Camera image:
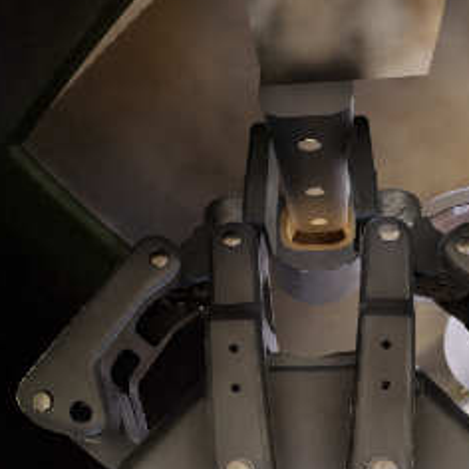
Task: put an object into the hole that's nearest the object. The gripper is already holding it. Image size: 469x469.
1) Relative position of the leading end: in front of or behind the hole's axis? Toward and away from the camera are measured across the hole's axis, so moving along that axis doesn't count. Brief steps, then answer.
Leading end at [319, 212], hole at [317, 224]
Gap along the axis ≈ 4.6 mm
Pushed straight in, it lands at [320, 217]
Its miss has a component of 6.7 px away from the viewer
Scale that way ≈ 1.7 px/mm
Offset = 6.7 / 1.7 = 3.9 mm
=> Behind
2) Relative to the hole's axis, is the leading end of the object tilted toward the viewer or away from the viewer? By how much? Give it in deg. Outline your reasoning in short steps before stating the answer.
Leading end at [319, 212]
50 mm back along its center line: [314, 174]
If it were straight, that would be at [315, 148]
The difference has a component of 23.5 px toward the viewer
At about 1.93 px/mm, that's 23.5 / 1.93 = 12.2 mm
Its rear end leans asin(12.2 / 50) = 14° that way, so its leading end points away from the viewer
=> Away, 14°
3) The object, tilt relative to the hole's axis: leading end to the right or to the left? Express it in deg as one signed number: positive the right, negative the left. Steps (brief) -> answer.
Leading end at [319, 212]
50 mm back along its center line: [314, 174]
If it were straight, that would be at [315, 148]
The difference has a component of 2.8 px to the left
At about 2.49 px/mm, that's 2.8 / 2.49 = 1.1 mm
Its rear end leans asin(1.1 / 50) = 1° that way, so its leading end points to the right
=> 1
